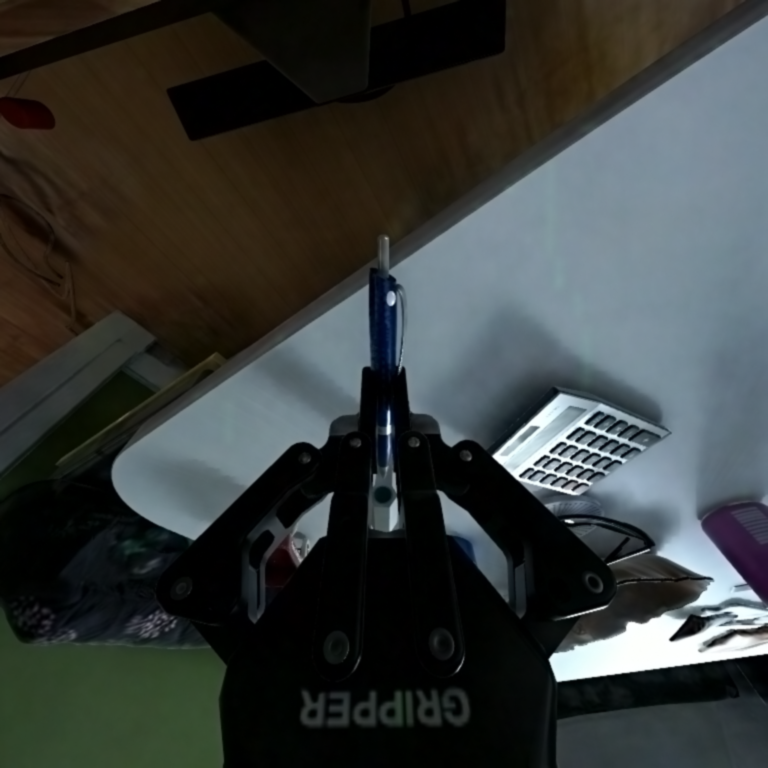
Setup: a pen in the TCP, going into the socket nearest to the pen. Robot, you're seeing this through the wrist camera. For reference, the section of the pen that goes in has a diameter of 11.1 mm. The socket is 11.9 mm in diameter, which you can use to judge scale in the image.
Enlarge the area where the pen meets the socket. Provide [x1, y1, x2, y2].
[340, 420, 440, 520]
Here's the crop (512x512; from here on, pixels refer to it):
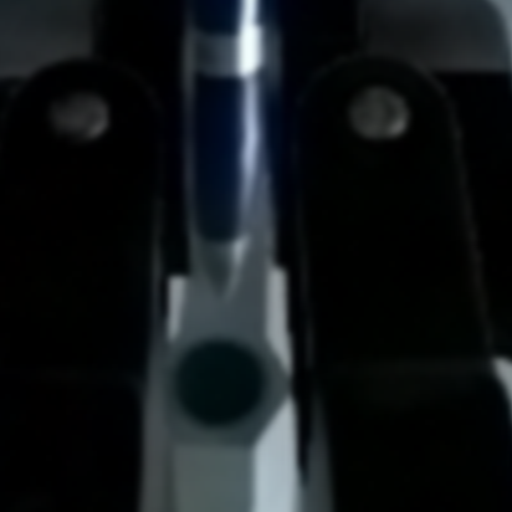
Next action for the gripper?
Move the pen 0.7 mm left and 0.6 mm farther from the camera. Then guide it straight in.
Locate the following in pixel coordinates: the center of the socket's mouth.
(218, 382)
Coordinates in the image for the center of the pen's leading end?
(222, 292)
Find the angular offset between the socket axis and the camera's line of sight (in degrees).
32°
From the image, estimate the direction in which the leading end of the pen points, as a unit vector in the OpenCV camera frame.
[0.00, 0.78, 0.62]
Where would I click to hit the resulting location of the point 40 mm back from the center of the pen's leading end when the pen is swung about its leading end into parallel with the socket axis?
(219, 71)
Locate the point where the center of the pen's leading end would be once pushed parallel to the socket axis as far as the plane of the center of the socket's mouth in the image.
(223, 386)
